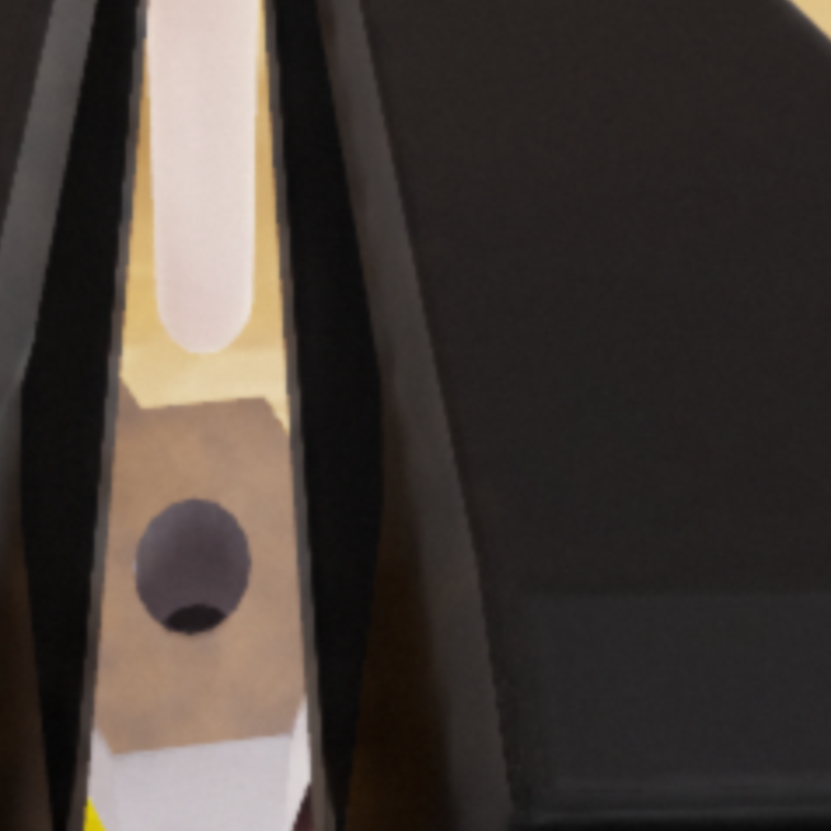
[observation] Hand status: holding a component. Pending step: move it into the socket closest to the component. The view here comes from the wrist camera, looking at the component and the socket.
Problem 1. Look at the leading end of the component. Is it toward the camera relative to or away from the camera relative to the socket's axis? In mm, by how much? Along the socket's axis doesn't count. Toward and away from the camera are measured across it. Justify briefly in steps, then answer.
Leading end at (204, 322), socket at (192, 564)
Gap along the axis ≈ 13.5 mm
Pushed straight in, it lands at (205, 384)
Its miss has a component of 178.6 px away from the camera
Scale that way ≈ 13.54 px/mm
Offset = 178.6 / 13.54 = 13.2 mm
Answer: 13.2 mm away
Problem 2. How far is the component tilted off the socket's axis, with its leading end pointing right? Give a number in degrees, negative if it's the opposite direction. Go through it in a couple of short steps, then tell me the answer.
Leading end at (204, 322)
30 mm back along its center line: (205, 108)
If it were straight, that would be at (201, 154)
The difference has a component of 5.5 px right
At about 13.68 px/mm, that's 5.5 / 13.68 = 0.4 mm
Its rear end leans asin(0.4 / 30) = 1° that way, so its leading end points left
Answer: -1
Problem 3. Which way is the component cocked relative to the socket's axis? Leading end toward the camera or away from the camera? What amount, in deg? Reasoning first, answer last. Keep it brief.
Leading end at (204, 322)
30 mm back along its center line: (205, 108)
If it were straight, that would be at (201, 154)
The difference has a component of 47.0 px away from the camera
At about 13.71 px/mm, that's 47.0 / 13.71 = 3.4 mm
Its rear end leans asin(3.4 / 30) = 7° that way, so its leading end points toward the camera
Answer: 7° toward
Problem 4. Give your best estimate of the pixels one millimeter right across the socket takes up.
12.3
